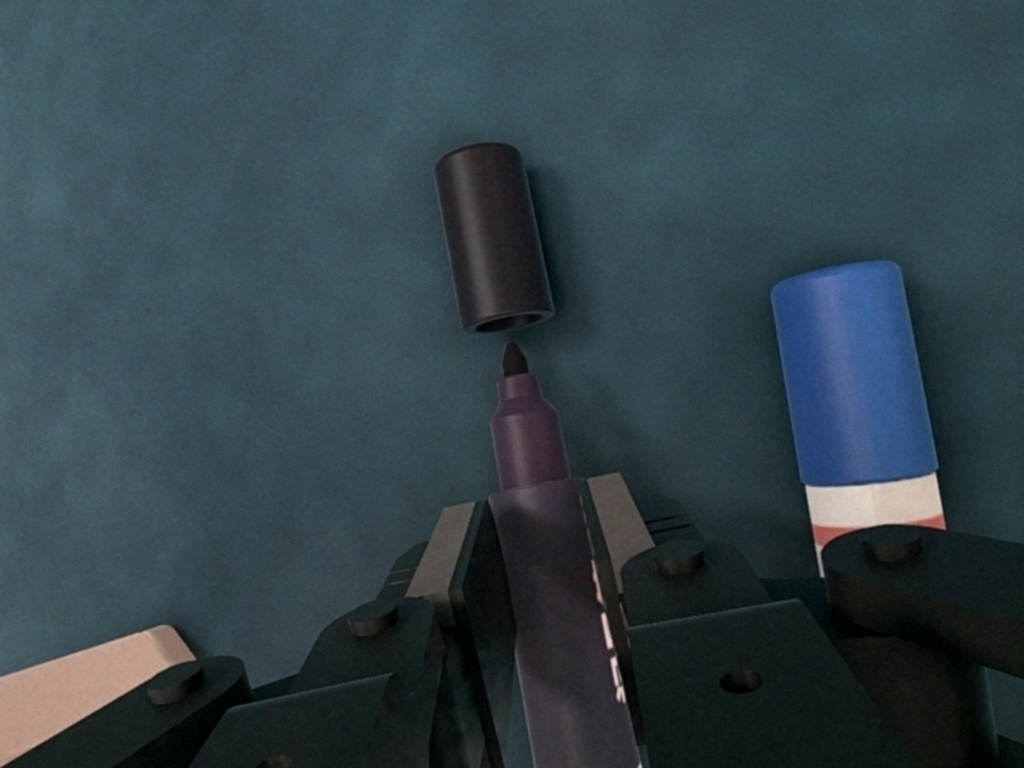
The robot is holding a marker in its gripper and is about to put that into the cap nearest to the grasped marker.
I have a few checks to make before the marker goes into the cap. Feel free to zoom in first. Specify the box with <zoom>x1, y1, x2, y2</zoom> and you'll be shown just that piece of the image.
<zoom>310, 270, 620, 580</zoom>
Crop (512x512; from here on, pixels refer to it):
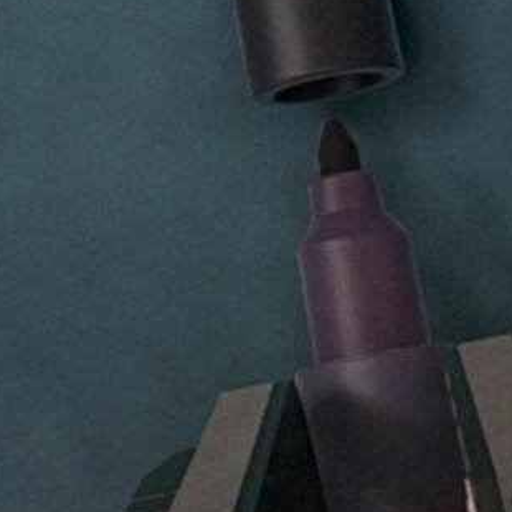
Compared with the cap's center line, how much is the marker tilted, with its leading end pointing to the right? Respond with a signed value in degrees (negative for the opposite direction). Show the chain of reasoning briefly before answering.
Leading end at (331, 119)
30 mm back along its center line: (382, 401)
If it were straight, that would be at (385, 400)
The difference has a component of 2.6 px to the left
At about 9.74 px/mm, that's 2.6 / 9.74 = 0.3 mm
Its rear end leans asin(0.3 / 30) = 1° that way, so its leading end points to the right
=> +1
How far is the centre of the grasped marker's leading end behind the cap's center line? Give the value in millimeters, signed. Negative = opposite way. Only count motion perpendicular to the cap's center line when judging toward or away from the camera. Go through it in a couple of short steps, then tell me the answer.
Leading end at (331, 119), cap at (327, 87)
Gap along the axis ≈ 4.9 mm
Pushed straight in, it lands at (322, 75)
Its miss has a component of 13.3 px toward the viewer
Scale that way ≈ 1.71 px/mm
Offset = 13.3 / 1.71 = 7.8 mm
=> -7.8
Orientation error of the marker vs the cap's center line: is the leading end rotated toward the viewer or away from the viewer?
Away
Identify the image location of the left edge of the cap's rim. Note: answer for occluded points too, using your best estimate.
(272, 98)
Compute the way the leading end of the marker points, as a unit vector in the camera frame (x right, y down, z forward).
[-0.17, -0.97, 0.19]
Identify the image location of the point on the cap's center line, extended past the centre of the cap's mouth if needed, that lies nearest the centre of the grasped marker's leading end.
(336, 129)
